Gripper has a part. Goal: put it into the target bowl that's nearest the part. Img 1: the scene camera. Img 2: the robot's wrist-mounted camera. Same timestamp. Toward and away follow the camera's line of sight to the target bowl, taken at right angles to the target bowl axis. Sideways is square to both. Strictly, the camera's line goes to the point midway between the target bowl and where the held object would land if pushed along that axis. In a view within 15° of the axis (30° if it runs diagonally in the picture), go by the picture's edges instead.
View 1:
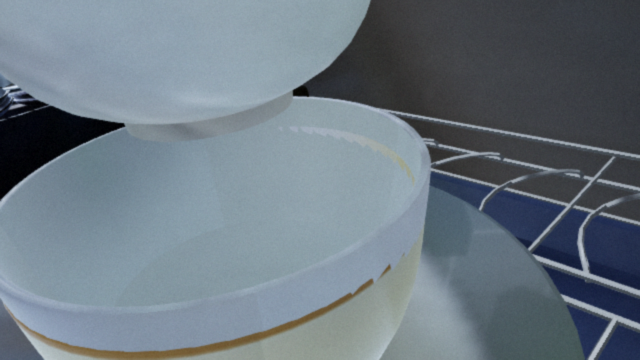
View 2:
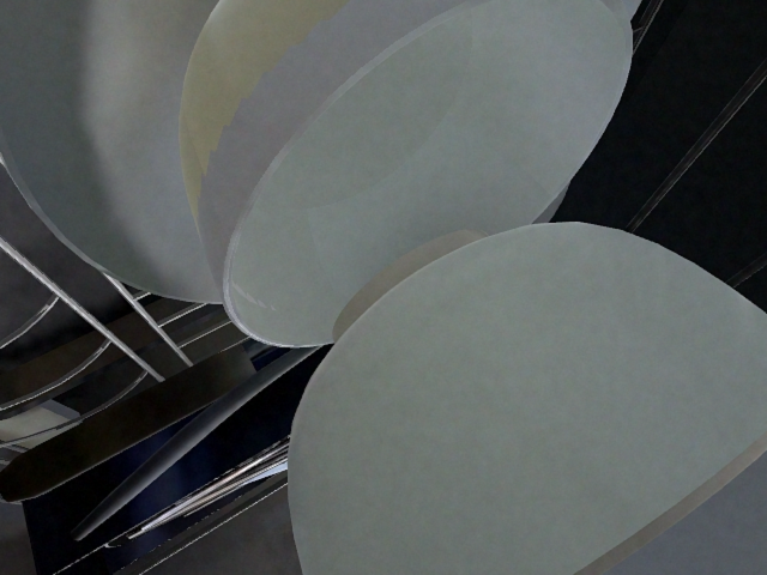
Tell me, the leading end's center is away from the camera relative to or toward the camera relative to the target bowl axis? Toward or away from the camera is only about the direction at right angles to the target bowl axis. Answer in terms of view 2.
Away
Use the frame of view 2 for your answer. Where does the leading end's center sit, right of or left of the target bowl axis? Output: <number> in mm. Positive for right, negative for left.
-18.1
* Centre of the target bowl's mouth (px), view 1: (215, 169)
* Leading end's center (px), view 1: (211, 109)
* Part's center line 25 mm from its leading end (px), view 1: (191, 23)
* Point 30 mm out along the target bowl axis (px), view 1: (188, 59)
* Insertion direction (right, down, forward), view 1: [0.13, 0.88, 0.45]
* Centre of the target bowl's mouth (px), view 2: (438, 209)
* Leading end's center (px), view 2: (413, 292)
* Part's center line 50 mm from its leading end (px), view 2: (531, 461)
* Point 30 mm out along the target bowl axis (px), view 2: (512, 301)
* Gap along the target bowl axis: 10.4 mm
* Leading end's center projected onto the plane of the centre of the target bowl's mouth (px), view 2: (392, 263)
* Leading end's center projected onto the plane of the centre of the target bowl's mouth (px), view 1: (219, 141)
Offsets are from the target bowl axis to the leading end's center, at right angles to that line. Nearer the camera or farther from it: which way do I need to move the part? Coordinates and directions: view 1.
Nearer the camera.
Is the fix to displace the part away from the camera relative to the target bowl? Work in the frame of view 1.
No
